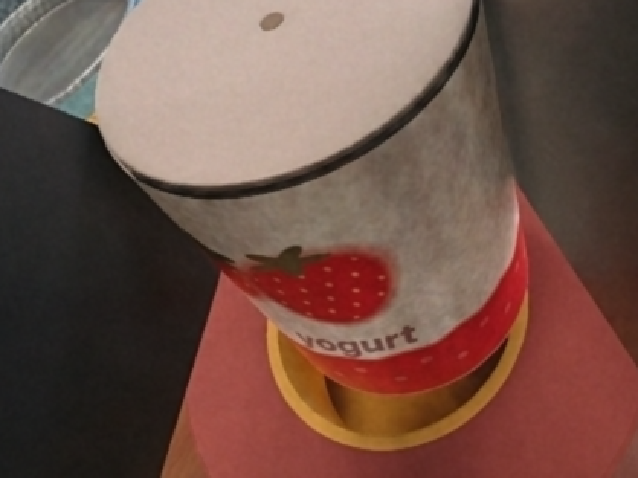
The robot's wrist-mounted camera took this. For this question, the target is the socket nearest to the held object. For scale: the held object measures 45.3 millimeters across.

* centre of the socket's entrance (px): (387, 304)
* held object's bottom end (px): (401, 274)
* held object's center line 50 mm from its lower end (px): (306, 89)
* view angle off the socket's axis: 30°
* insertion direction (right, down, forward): [0.39, 0.52, 0.76]
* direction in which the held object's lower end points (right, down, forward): [0.31, 0.57, 0.76]
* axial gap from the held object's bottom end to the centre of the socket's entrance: 8 mm
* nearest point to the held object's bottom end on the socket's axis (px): (373, 288)
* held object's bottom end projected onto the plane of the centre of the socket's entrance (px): (414, 291)
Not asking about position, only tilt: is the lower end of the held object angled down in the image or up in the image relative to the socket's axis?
down
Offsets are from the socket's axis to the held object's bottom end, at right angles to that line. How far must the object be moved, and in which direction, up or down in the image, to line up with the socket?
2 mm down
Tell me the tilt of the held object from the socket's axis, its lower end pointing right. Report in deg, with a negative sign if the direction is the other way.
-5
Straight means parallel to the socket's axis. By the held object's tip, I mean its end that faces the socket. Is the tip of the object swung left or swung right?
It's swung left.
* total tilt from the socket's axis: 5°
